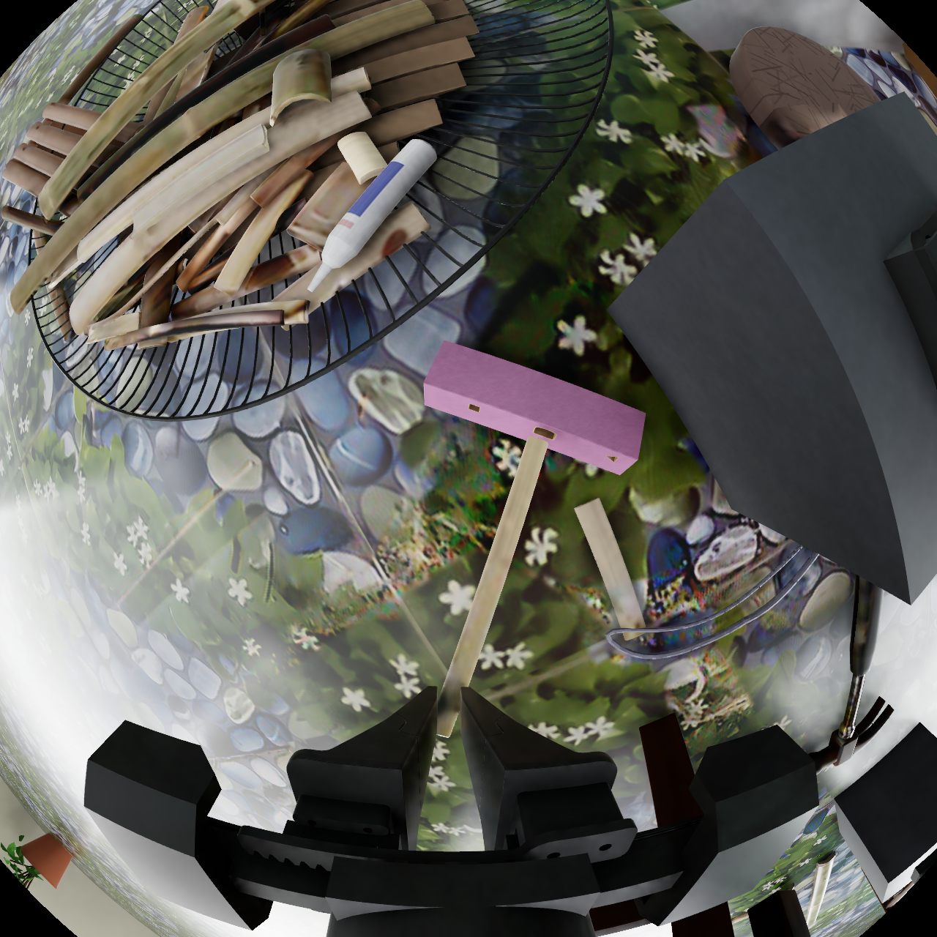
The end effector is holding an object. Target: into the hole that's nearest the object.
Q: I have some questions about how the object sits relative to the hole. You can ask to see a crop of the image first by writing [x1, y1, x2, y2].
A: [470, 360, 620, 510]
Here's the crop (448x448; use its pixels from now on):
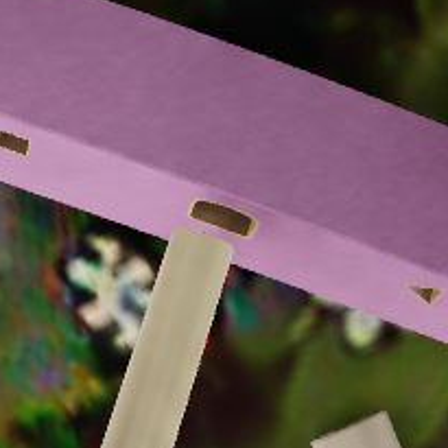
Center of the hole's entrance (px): (223, 217)
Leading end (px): (203, 238)
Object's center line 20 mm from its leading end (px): (168, 353)
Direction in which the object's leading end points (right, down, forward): [0.33, -0.88, 0.35]
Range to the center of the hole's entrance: 20.5 cm
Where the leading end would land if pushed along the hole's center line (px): (216, 196)
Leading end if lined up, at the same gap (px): (211, 259)
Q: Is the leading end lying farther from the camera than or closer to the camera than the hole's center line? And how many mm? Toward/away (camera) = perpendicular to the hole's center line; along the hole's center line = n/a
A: 6.1 mm closer
